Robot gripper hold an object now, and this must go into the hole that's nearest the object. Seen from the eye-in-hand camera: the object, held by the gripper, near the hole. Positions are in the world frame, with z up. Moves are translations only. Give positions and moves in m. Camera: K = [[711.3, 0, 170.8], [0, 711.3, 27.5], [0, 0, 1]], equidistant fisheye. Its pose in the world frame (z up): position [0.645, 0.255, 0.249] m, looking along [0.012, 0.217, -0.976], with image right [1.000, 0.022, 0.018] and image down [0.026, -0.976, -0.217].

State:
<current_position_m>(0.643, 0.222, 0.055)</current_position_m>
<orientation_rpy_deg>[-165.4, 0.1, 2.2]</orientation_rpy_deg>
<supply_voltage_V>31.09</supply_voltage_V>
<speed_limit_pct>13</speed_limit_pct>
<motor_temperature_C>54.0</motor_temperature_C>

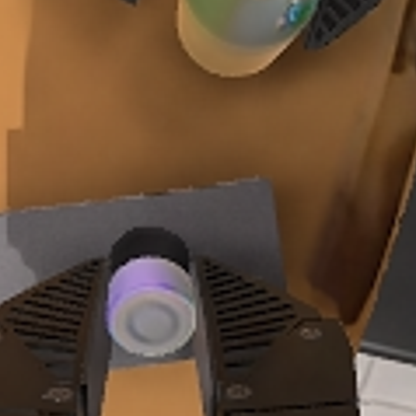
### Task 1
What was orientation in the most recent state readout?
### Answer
[-165.4, 0.1, 2.2]

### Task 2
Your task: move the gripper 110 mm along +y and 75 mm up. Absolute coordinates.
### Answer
(0.643, 0.332, 0.130)

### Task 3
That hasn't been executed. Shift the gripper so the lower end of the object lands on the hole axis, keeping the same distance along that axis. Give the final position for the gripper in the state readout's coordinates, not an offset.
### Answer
(0.642, 0.228, 0.055)
